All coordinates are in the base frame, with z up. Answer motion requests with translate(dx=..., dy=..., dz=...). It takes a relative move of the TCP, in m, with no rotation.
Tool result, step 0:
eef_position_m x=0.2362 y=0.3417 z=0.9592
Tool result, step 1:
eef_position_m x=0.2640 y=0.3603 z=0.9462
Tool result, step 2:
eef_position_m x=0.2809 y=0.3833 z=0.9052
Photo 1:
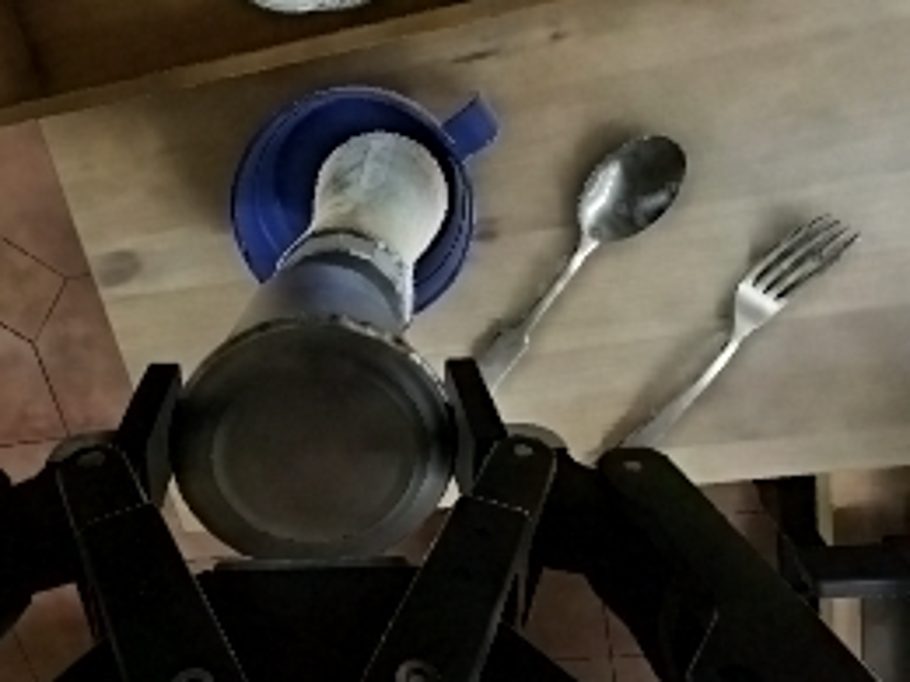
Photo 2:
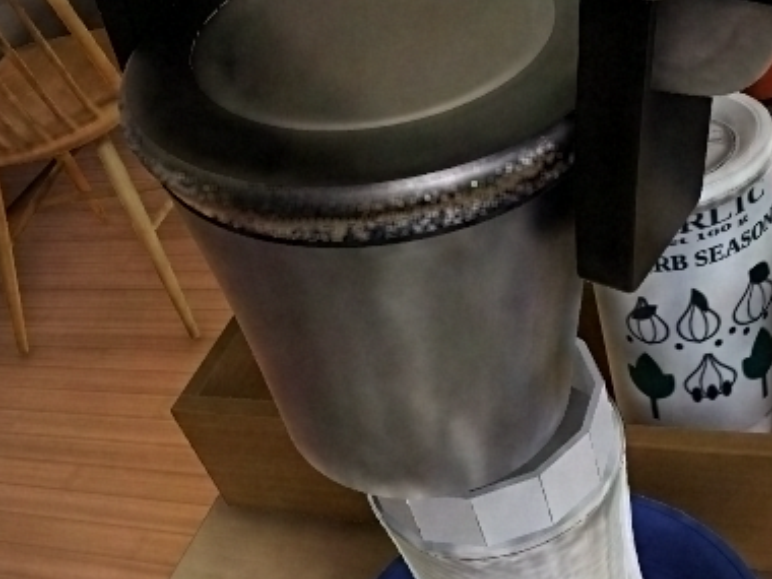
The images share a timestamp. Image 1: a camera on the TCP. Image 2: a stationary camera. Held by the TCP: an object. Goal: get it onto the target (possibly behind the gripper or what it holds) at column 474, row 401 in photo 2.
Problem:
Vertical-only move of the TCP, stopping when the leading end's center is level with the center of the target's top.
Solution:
translate(dx=0.0000, dy=0.0000, dz=-0.0076)
